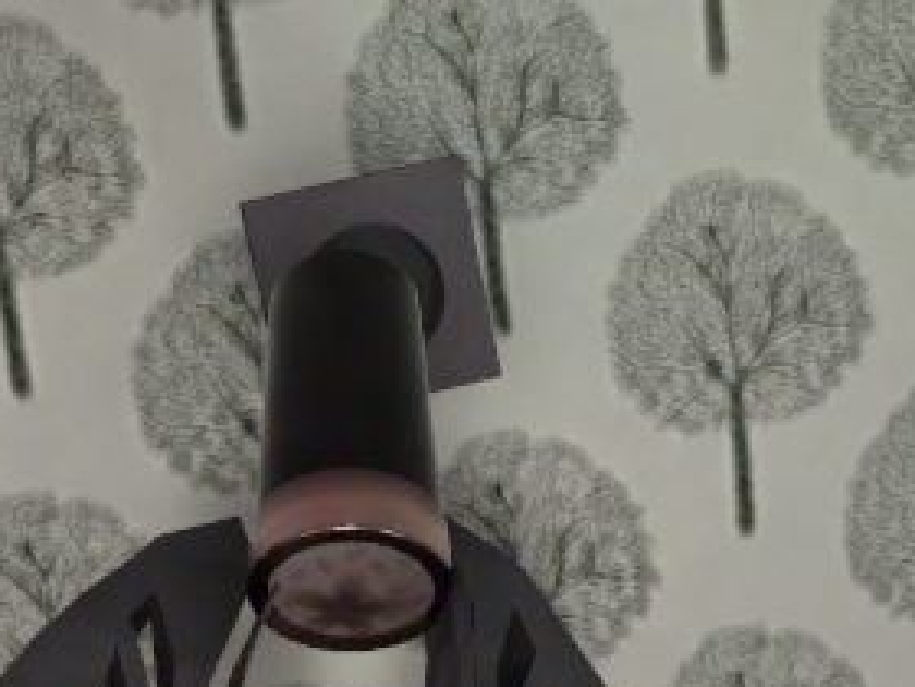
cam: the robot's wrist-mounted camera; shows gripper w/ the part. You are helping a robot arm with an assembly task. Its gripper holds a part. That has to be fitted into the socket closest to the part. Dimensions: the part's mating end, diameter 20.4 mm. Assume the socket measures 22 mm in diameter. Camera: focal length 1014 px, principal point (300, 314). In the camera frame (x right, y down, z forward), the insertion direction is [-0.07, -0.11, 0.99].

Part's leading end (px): (344, 309)
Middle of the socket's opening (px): (372, 296)
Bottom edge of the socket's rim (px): (372, 369)
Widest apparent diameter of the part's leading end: 149 px
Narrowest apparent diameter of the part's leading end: 115 px
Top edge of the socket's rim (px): (373, 223)
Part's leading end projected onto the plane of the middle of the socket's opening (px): (334, 300)

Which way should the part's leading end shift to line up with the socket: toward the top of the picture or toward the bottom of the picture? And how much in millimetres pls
0.5 mm up

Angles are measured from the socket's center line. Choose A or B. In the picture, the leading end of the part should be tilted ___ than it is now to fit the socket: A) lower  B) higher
A

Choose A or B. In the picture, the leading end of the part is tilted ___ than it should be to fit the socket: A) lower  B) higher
B

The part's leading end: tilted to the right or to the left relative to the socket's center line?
Right

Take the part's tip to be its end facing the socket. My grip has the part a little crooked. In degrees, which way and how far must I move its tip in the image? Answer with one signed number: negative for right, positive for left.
4°
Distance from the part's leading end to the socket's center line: 5.9 mm
